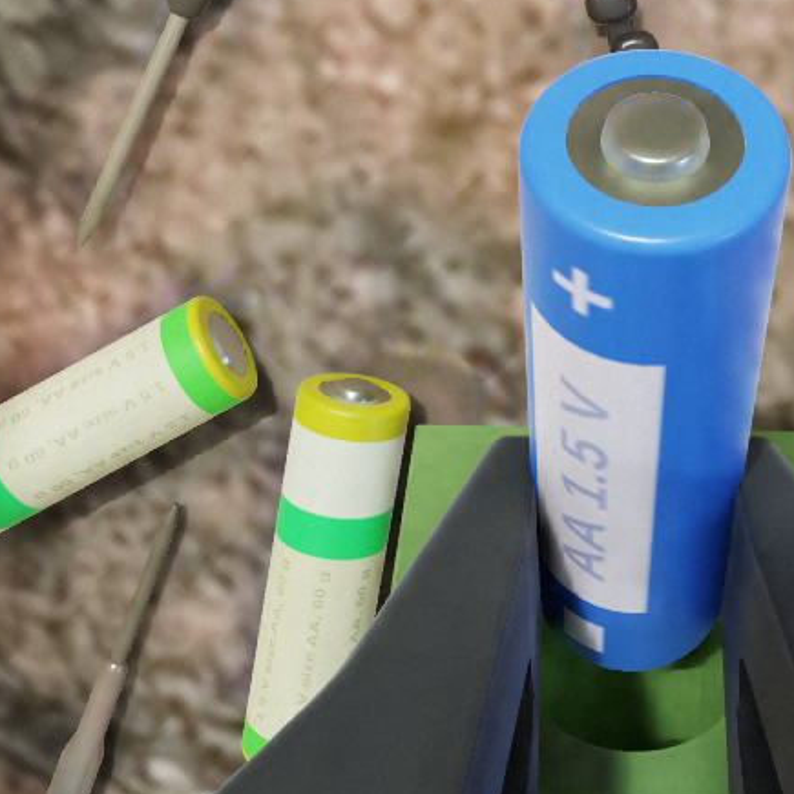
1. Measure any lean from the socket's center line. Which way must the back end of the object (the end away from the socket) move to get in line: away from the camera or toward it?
Away from the camera
